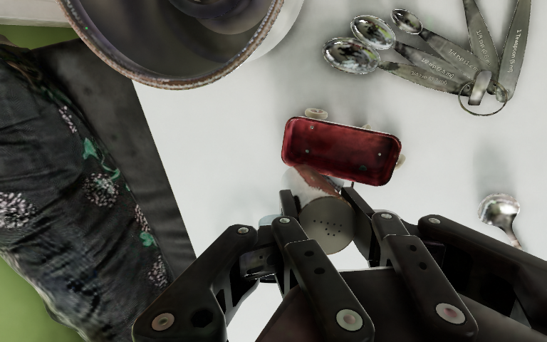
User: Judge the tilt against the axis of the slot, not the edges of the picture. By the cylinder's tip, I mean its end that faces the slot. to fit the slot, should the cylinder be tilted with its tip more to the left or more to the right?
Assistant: right

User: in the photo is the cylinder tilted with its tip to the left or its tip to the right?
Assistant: left

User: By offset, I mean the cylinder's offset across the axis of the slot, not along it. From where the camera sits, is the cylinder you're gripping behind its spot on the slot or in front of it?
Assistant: Behind

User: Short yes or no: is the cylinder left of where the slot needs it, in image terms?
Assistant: Yes

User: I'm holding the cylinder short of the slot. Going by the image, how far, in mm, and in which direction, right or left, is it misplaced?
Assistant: 21.1 mm, left

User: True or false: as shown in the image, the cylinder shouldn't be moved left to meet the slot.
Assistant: True

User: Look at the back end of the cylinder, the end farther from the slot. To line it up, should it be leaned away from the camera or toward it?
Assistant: Away

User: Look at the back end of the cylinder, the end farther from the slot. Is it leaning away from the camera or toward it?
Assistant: Toward it
